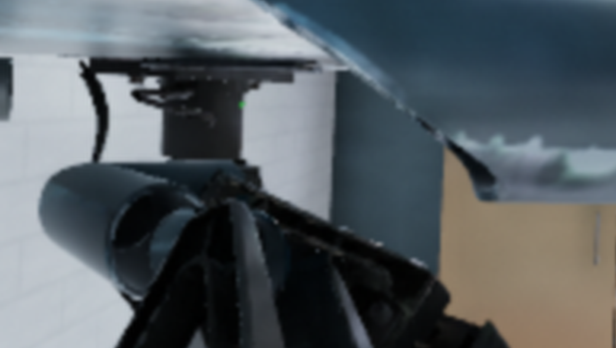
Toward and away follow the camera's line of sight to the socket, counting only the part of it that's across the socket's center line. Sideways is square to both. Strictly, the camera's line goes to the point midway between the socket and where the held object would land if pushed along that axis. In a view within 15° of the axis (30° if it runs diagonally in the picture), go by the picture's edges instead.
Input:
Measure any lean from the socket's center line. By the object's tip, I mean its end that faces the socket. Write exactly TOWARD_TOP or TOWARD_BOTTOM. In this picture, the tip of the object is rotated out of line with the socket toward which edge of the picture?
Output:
TOWARD_BOTTOM
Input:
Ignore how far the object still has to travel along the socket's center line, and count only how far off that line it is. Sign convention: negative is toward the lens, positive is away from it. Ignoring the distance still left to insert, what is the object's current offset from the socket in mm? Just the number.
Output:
2
